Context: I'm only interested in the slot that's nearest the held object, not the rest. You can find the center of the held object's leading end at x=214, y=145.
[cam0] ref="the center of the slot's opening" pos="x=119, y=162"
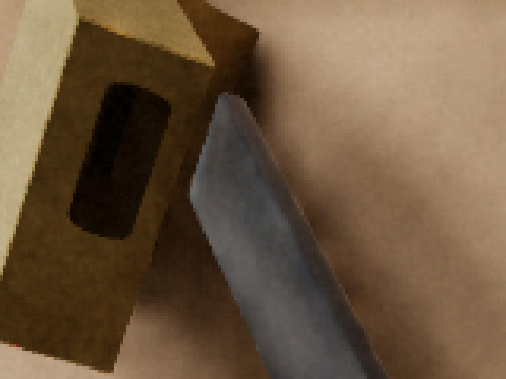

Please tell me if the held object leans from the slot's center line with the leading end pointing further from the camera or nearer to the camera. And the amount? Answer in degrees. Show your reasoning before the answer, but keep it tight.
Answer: If it were straight, the held object would be seen about 18° from end-on
It's seen about 31° from end-on
Its rear end leans 31 - 18 = 13° further from the camera, so its leading end points nearer to the camera
Answer: 13 deg nearer
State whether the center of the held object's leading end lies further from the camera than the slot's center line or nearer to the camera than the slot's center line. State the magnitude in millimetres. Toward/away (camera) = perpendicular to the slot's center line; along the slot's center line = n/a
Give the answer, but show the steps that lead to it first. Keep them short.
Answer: Leading end at x=214, y=145, slot at x=119, y=162
Gap along the axis ≈ 16.1 mm
Pushed straight in, it lands at x=192, y=105
Its miss has a component of 22.1 px nearer to the camera
Scale that way ≈ 8.87 px/mm
Offset = 22.1 / 8.87 = 2.5 mm
Answer: 2.5 mm nearer
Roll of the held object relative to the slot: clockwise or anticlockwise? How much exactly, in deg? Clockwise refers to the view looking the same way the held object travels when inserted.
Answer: 4 deg anticlockwise
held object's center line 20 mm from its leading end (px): x=261, y=242
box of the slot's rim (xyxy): [68, 83, 170, 239]
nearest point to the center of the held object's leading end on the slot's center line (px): x=135, y=206
